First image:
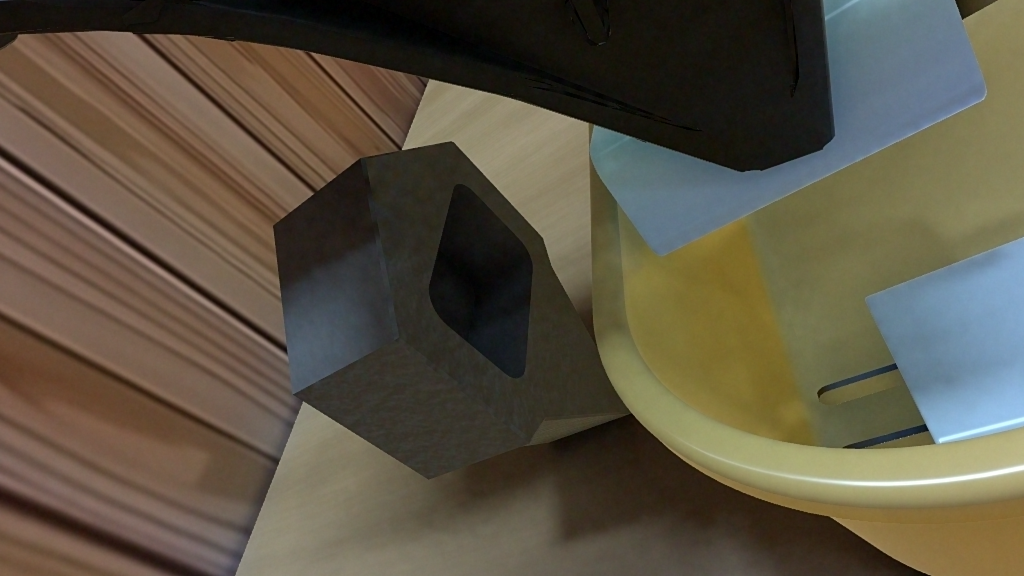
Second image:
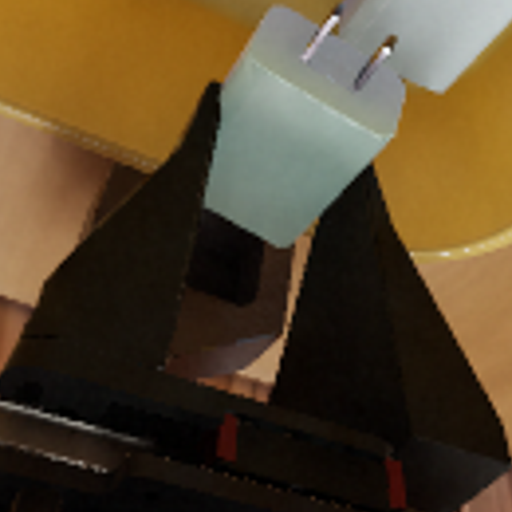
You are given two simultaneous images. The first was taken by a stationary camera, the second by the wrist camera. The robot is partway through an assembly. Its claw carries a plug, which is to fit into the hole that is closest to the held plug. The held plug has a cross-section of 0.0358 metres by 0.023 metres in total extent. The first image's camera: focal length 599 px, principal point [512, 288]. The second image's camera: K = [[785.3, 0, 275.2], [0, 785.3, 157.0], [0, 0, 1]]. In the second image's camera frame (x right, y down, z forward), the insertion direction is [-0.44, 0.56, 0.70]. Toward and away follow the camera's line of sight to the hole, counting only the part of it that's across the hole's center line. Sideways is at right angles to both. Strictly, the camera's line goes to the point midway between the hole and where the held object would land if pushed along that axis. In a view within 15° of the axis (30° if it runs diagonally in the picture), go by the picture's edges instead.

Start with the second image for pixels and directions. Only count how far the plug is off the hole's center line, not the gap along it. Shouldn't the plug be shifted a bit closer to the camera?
No
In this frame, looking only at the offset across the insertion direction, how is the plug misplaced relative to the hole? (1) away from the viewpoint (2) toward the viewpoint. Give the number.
2
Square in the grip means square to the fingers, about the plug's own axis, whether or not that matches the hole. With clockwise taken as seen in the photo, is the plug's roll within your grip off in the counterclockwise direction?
No
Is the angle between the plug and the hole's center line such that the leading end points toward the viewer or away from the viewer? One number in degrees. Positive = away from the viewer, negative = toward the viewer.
0
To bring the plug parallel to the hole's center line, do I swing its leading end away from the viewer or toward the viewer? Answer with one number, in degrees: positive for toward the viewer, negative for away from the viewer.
0
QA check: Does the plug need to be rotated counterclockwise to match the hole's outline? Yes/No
Yes
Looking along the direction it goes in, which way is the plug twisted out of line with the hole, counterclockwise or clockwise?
It's twisted 10° clockwise out of line.
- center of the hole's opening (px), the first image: [488, 275]
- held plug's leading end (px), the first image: [628, 168]
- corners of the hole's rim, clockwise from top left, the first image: [457, 174], [533, 254], [523, 389], [423, 305]
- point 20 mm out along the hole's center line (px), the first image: [565, 233]
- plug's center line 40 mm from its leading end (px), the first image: [860, 33]
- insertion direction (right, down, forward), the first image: [-0.78, 0.41, 0.47]
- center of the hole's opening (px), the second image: [197, 246]
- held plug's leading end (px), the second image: [241, 187]
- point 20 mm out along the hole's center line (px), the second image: [224, 211]
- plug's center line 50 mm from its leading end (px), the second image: [337, 62]
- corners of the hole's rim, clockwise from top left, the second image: [142, 183], [267, 231], [254, 311], [119, 262]
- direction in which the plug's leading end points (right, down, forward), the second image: [-0.44, 0.56, 0.70]
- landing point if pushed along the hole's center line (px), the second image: [189, 256]
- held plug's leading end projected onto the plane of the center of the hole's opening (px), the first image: [475, 256]
